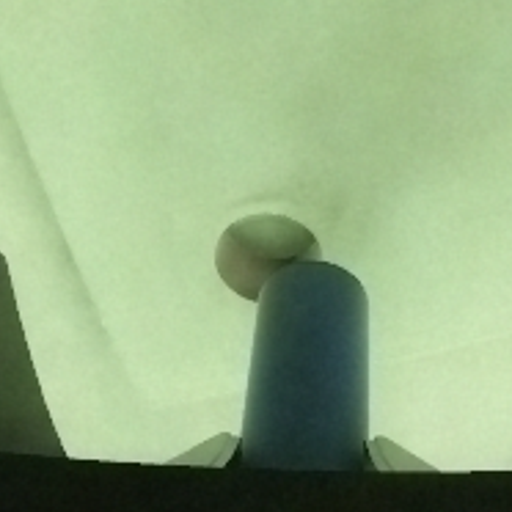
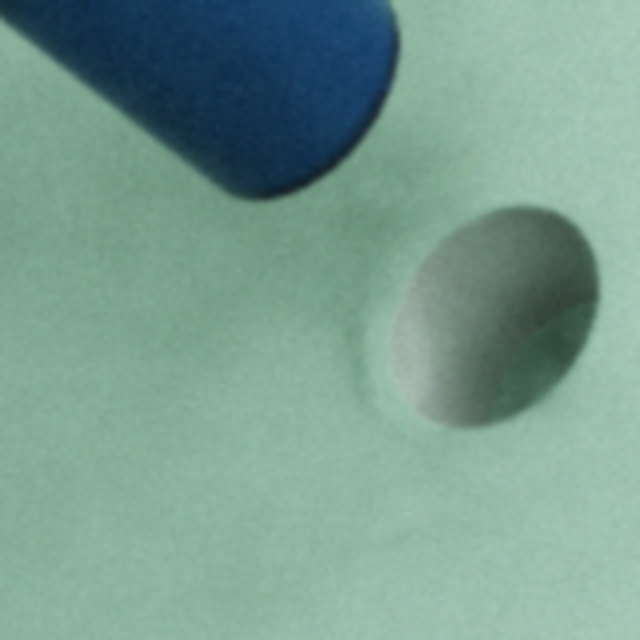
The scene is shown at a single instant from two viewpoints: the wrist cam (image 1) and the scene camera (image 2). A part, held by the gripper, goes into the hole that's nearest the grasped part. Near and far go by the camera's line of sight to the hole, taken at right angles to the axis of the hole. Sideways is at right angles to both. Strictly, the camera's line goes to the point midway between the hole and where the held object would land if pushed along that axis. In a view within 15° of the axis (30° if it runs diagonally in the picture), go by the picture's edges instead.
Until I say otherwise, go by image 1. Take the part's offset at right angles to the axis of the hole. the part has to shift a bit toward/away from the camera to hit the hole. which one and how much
away, 3.9 mm
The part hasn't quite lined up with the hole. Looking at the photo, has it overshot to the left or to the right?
It has overshot to the right.
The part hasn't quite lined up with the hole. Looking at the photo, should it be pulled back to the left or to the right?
It should be pulled back to the left.
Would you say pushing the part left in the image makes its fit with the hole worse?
No
